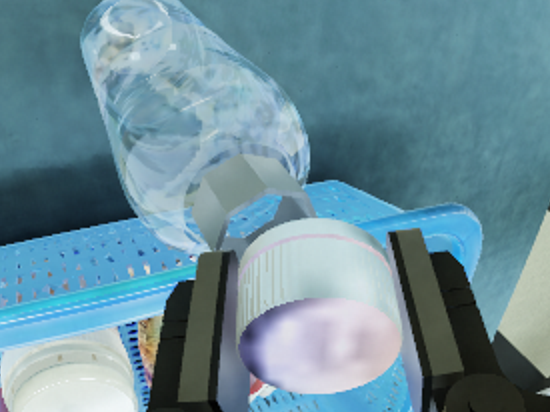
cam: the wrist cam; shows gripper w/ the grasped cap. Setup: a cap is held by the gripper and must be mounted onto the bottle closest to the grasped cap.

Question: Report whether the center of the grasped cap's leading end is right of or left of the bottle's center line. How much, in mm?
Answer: right, 3 mm
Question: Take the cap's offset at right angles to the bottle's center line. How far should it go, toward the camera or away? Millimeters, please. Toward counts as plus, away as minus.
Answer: +2 mm
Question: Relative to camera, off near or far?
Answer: Far
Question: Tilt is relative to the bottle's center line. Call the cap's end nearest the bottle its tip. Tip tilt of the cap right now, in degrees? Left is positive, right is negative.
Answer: -24°
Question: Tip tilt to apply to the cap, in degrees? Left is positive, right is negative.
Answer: +24°
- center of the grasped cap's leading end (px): (315, 276)
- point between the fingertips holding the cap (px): (315, 292)
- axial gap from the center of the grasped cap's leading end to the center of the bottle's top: 16 mm
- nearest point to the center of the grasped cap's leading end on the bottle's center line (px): (299, 280)
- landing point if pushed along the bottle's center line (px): (282, 234)
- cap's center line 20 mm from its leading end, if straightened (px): (364, 340)
